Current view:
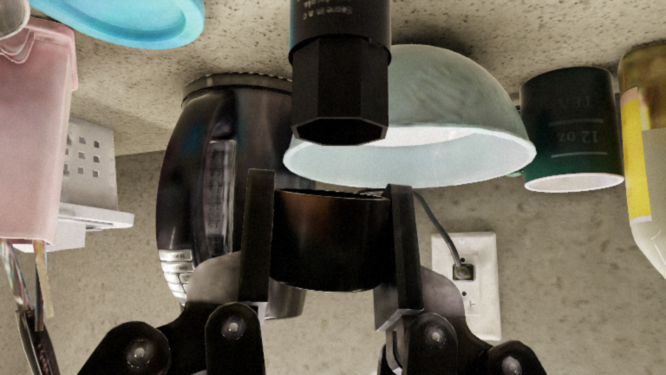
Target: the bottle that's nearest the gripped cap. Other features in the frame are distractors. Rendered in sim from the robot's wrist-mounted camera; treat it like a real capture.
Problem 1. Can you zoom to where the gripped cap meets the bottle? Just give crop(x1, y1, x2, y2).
crop(180, 90, 420, 330)
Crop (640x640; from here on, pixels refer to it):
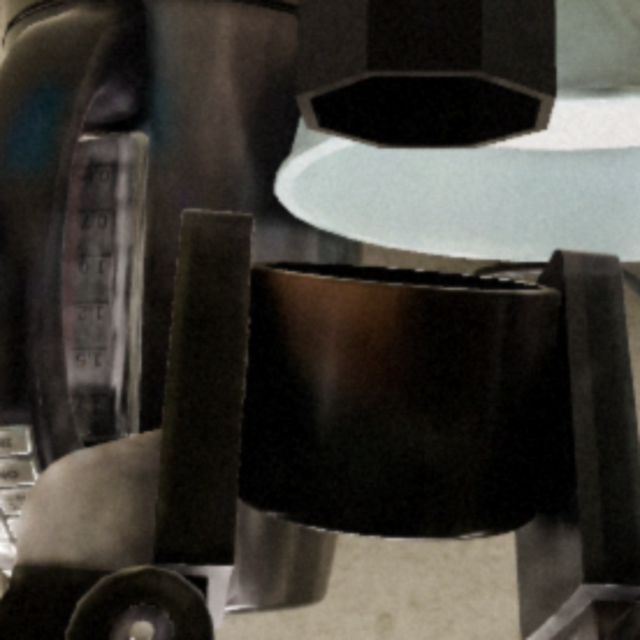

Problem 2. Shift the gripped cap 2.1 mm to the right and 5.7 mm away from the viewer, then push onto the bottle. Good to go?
No. That move goes the wrong way. Swing the gripped cap's back end 4.9° to the right and 13.9° toward the viewer, pivoting on its leading end. Move the gripped cap 2.1 mm to the right and 5.7 mm toward the viewer. Then guide it straight on.

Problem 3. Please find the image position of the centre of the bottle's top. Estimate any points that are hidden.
(425, 114)

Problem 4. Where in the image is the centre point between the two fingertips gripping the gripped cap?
(389, 271)

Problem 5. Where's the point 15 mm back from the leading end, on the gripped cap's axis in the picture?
(390, 411)

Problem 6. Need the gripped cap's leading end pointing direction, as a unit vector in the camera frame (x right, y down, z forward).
[0.10, -0.99, -0.05]

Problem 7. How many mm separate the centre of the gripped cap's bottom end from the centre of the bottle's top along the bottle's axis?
16.0 mm

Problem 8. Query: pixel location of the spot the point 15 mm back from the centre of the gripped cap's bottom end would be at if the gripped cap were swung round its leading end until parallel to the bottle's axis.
(402, 414)

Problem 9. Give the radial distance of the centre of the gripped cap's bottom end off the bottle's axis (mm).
6.0
